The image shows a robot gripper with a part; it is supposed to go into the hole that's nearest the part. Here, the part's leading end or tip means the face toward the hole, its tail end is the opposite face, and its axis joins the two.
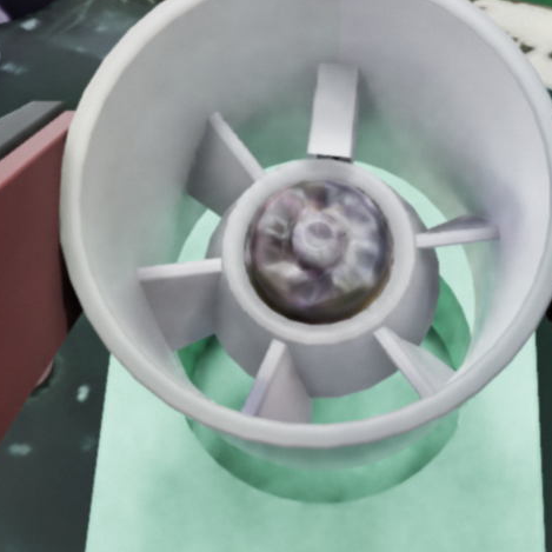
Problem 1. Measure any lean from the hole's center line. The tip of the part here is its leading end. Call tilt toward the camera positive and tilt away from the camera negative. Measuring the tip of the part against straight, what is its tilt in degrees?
-13°
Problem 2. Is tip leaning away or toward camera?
away
